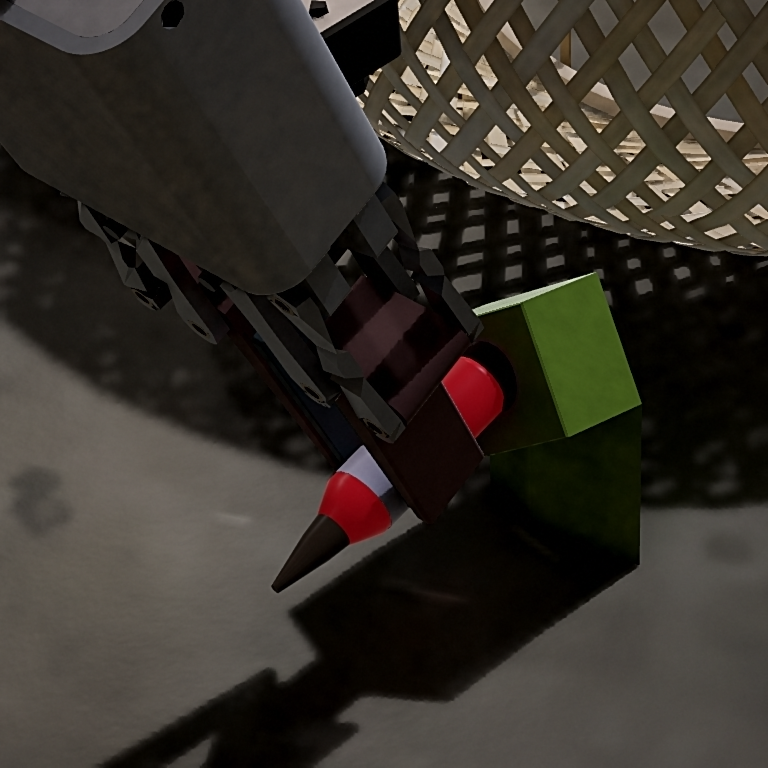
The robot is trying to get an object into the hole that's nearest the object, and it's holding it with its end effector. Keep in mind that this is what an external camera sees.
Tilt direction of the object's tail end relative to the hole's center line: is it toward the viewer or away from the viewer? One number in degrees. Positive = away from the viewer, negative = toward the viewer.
18
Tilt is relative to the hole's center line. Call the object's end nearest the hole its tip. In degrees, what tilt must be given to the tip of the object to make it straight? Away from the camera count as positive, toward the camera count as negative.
+18°
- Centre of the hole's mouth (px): x=487, y=378
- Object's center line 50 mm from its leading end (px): x=339, y=523
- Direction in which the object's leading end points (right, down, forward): [0.65, -0.65, 0.39]
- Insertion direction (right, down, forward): [0.68, -0.28, 0.67]
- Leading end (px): x=479, y=380
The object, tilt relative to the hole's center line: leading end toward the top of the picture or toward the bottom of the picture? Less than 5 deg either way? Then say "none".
Up
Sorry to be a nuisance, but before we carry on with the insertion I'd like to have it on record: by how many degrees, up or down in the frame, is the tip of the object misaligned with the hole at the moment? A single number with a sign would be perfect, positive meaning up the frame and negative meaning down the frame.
+21°
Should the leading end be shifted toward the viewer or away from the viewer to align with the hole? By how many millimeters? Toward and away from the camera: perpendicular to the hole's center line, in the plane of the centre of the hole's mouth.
Away, 1 mm
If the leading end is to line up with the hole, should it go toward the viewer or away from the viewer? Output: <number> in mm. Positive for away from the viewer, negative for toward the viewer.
1
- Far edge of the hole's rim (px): x=462, y=388
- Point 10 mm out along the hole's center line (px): x=459, y=390
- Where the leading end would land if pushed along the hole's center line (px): x=488, y=376
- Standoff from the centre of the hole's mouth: 3 mm
